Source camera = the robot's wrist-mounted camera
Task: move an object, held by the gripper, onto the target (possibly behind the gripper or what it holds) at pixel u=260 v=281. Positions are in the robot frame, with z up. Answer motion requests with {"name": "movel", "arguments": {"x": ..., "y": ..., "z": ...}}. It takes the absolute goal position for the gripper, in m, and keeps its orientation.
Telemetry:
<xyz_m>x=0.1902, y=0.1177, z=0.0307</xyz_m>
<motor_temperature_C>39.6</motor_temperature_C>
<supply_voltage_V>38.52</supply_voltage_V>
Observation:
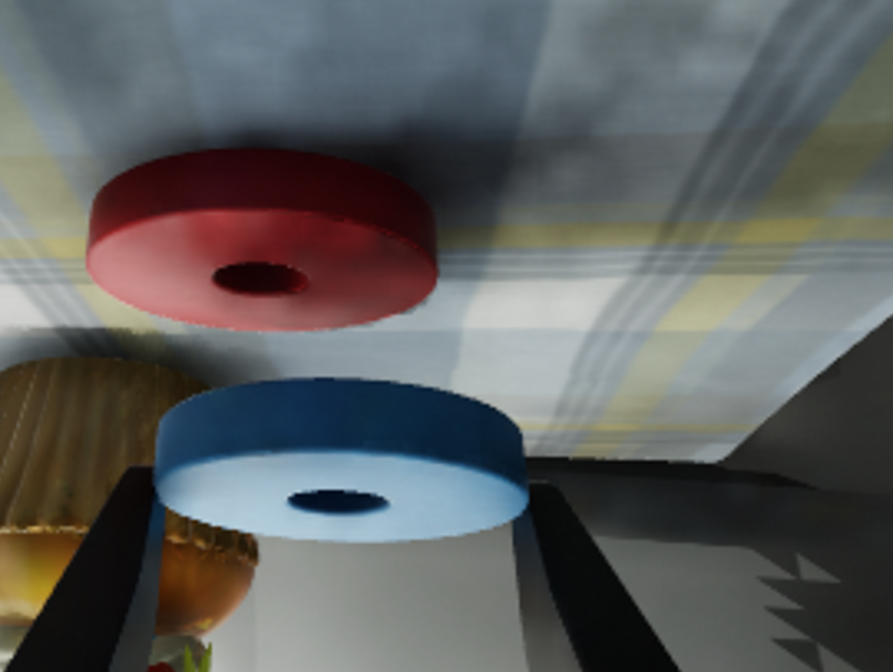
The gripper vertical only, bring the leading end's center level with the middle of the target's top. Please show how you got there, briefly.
Now at x=0.1902, y=0.1177, z=0.0307
Move by x=0.0000, y=0.0000, z=-0.0167
x: 0.1902 + 0.0000 = 0.1902
y: 0.1177 + 0.0000 = 0.1177
z: 0.0307 - 0.0167 = 0.0140
=> {"name": "movel", "arguments": {"x": 0.1902, "y": 0.1177, "z": 0.0140}}
